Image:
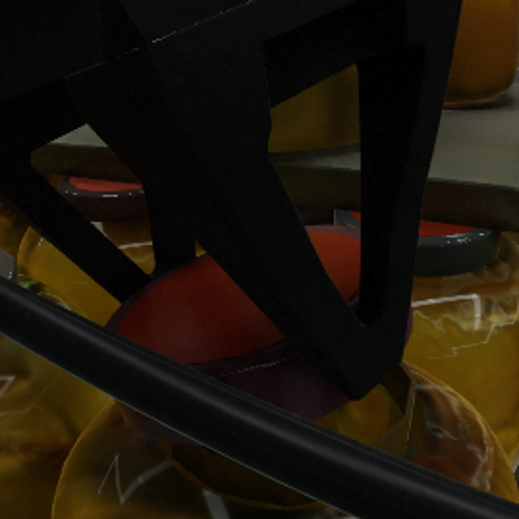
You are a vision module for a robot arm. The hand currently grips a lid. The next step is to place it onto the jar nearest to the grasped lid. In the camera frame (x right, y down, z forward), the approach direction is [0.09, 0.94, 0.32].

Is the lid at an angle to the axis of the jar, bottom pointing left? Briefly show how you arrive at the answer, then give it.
Bottom at [261, 345]
10 mm back along its center line: [248, 308]
If it were straight, that would be at [260, 307]
The difference has a component of 12.0 px left
At about 4.4 px/mm, that's 12.0 / 4.4 = 2.7 mm
Its back end leans asin(2.7 / 10) = 16° that way, so its bottom points right
=> No
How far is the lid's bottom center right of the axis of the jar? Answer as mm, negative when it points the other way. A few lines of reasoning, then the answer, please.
Bottom at [261, 345], jar at [288, 382]
Gap along the axis ≈ 11.0 mm
Pushed straight on, it lands at [261, 384]
Its miss has a component of 27.2 px left
Scale that way ≈ 4.14 px/mm
Offset = 27.2 / 4.14 = 6.6 mm
=> -6.6
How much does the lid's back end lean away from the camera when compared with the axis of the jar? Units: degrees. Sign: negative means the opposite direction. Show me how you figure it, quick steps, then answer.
Bottom at [261, 345]
10 mm back along its center line: [248, 308]
If it were straight, that would be at [260, 307]
The difference has a component of 0.6 px away from the camera
At about 2.05 px/mm, that's 0.6 / 2.05 = 0.3 mm
Its back end leans asin(0.3 / 10) = 2° that way, so its bottom points toward the camera
=> 2
